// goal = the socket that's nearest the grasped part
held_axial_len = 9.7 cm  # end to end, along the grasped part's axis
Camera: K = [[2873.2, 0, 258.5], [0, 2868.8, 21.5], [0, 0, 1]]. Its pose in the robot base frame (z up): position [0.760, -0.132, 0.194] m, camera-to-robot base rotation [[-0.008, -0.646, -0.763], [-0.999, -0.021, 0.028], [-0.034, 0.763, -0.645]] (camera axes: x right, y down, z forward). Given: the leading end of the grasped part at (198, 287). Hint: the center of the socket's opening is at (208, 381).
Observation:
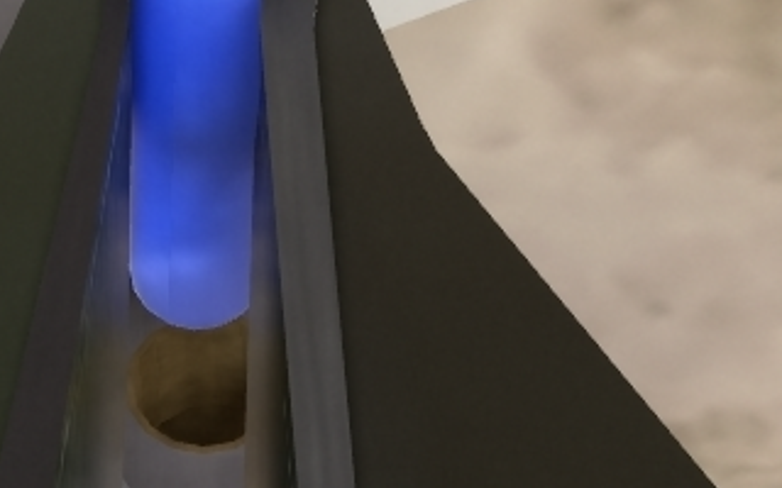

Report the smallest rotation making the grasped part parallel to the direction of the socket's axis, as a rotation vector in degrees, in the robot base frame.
[0, 2, 1]
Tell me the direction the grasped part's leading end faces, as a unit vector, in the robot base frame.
[-1.00, 0.01, -0.03]
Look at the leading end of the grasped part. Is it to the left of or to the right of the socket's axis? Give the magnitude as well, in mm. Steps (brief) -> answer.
Leading end at (198, 287), socket at (208, 381)
Gap along the axis ≈ 5.6 mm
Pushed straight in, it lands at (200, 331)
Its miss has a component of 6.1 px to the left
Scale that way ≈ 13.4 px/mm
Offset = 6.1 / 13.4 = 0.5 mm
Answer: 0.5 mm left
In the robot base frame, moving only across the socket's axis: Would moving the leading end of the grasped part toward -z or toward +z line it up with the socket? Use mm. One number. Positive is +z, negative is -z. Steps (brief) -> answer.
Move to the right ≈ 0.5 mm, along [0.00, -1.00, -0.08]
Move further from the camera ≈ -4.5 mm, along [0.00, 0.08, -1.00]
z: 0.5 × -0.08 + -4.5 × -1.0 = 4.5 mm
Answer: 4.5
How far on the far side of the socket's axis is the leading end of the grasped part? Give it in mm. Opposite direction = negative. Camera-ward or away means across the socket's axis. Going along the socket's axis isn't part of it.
4.5
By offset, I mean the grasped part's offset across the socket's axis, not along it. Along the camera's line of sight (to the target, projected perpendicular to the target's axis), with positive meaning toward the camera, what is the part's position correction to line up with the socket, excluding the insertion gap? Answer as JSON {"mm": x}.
{"mm": 4.5}
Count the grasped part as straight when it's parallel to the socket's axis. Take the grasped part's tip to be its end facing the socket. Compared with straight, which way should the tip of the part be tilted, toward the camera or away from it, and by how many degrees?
Toward the camera, 2°
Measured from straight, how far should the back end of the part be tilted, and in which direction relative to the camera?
2°, away from the camera
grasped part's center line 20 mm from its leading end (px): (193, 128)
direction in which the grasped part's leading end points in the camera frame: [0.00, 0.62, 0.79]
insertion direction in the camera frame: [0.01, 0.65, 0.76]
